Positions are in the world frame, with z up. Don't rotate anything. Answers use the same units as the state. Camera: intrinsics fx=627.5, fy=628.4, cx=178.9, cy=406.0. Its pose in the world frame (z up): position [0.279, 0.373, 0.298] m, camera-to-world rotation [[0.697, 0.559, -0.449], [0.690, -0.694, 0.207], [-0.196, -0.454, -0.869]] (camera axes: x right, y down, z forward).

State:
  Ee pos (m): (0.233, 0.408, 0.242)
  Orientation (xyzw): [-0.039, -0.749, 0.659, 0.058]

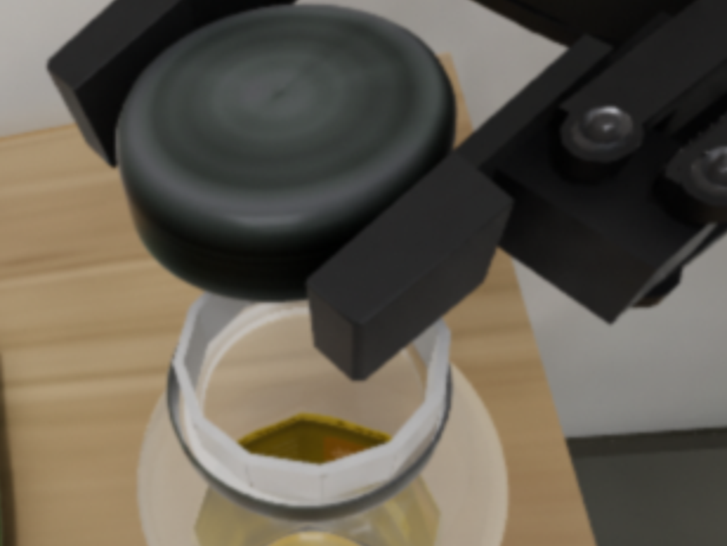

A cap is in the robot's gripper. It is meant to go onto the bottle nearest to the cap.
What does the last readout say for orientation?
[-0.039, -0.749, 0.659, 0.058]
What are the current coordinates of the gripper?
(0.233, 0.408, 0.242)
